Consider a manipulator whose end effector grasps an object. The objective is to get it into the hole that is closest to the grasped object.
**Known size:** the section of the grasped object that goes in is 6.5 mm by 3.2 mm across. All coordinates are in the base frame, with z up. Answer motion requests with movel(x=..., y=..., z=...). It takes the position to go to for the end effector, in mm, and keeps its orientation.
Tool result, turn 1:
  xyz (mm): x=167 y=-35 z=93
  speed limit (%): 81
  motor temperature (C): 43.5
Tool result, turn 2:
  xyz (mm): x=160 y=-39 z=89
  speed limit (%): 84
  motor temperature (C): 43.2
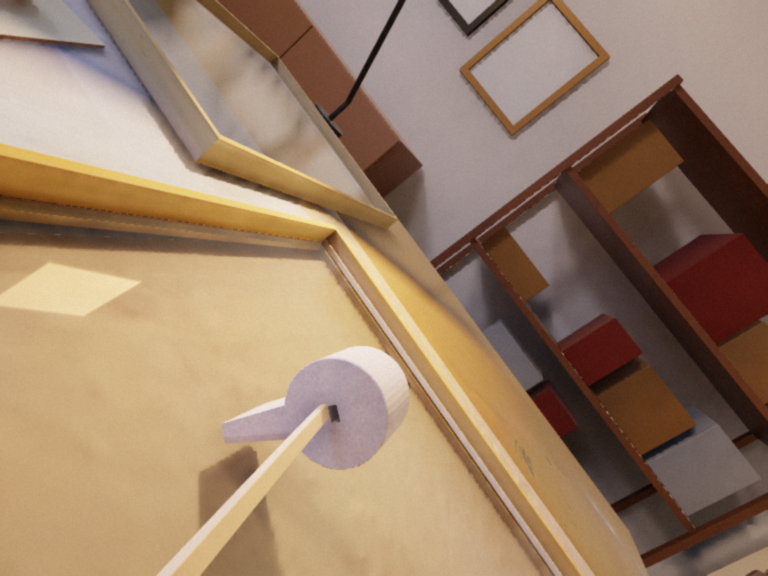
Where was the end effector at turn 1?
x=167 y=-35 z=93
